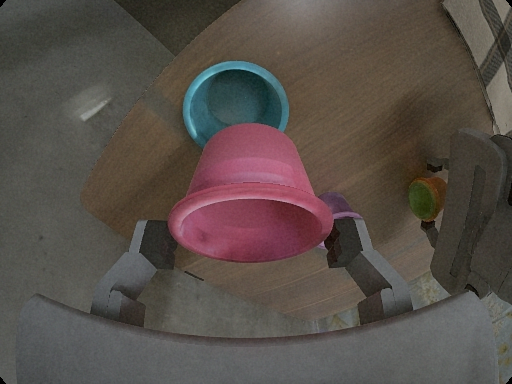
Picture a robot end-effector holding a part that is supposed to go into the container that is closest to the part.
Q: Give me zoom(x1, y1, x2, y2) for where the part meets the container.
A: zoom(100, 0, 360, 260)
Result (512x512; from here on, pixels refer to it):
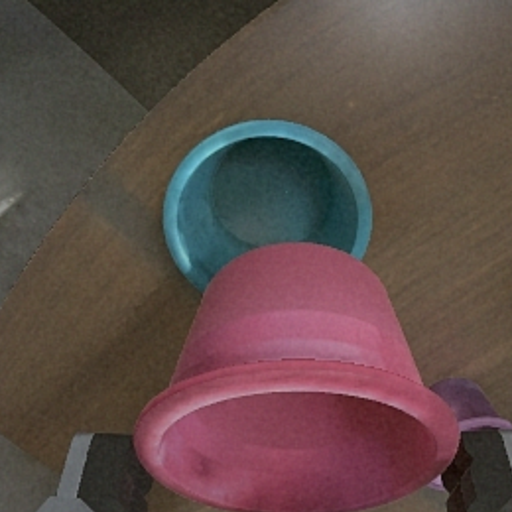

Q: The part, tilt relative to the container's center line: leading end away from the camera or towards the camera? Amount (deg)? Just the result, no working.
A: 13° towards

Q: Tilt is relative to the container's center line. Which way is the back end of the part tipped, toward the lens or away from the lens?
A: Away from the lens

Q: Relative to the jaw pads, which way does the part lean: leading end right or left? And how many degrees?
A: 0°

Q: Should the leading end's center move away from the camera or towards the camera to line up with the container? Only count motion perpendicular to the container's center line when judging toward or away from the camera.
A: towards

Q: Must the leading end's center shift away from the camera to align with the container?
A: no
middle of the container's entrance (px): [266, 226]
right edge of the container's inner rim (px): [357, 231]
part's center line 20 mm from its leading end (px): [295, 373]
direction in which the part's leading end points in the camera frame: [-0.02, -0.81, 0.59]
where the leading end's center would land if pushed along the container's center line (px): [293, 254]
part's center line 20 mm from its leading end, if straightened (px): [296, 360]
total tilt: 13°
